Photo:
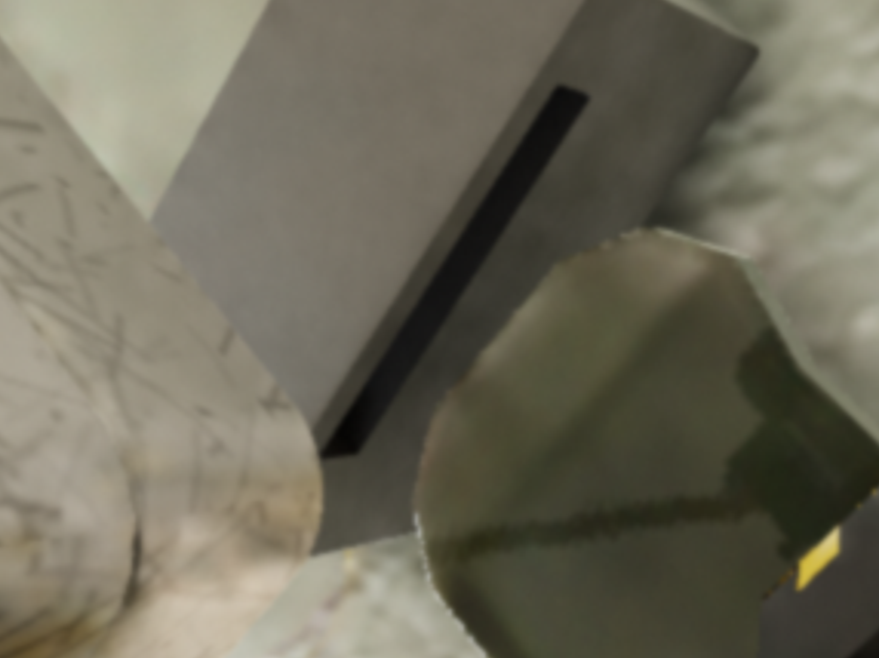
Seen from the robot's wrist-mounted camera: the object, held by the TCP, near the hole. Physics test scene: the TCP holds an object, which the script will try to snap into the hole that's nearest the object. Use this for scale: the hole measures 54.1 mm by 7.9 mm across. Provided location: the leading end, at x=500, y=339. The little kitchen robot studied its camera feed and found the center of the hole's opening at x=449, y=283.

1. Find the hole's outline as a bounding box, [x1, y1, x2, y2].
[316, 83, 592, 460]
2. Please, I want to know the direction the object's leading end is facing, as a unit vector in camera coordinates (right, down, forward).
[-0.65, -0.73, 0.20]
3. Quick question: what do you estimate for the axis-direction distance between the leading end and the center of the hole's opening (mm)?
7.1 mm
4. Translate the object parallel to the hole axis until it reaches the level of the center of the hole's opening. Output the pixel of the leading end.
x=460, y=301
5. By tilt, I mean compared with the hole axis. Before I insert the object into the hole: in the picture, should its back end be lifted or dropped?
Lifted
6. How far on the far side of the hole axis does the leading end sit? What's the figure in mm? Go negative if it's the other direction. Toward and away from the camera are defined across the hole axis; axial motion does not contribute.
+5.2
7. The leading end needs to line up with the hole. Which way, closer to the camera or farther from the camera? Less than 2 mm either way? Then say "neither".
closer
